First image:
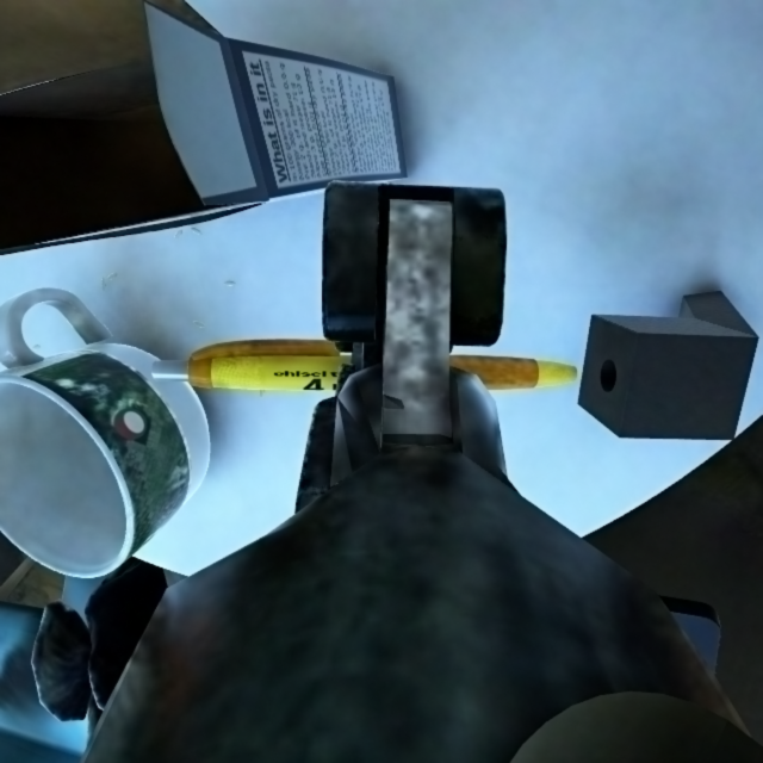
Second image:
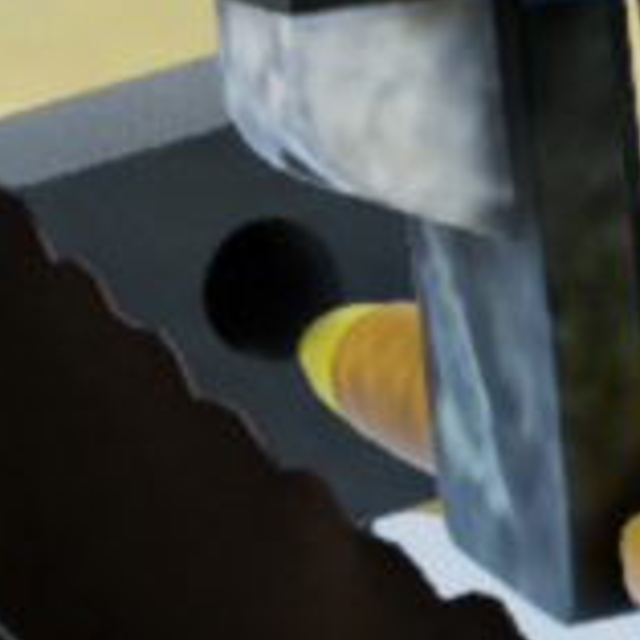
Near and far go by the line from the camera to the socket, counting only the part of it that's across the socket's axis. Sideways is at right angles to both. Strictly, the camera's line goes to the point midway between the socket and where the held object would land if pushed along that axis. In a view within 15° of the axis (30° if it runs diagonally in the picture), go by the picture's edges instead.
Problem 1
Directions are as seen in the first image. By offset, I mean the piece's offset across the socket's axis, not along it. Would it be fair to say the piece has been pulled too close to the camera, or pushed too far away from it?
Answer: pushed
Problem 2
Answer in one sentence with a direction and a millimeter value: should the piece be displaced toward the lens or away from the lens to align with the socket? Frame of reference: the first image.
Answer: It should be displaced 3.7 mm toward the lens.
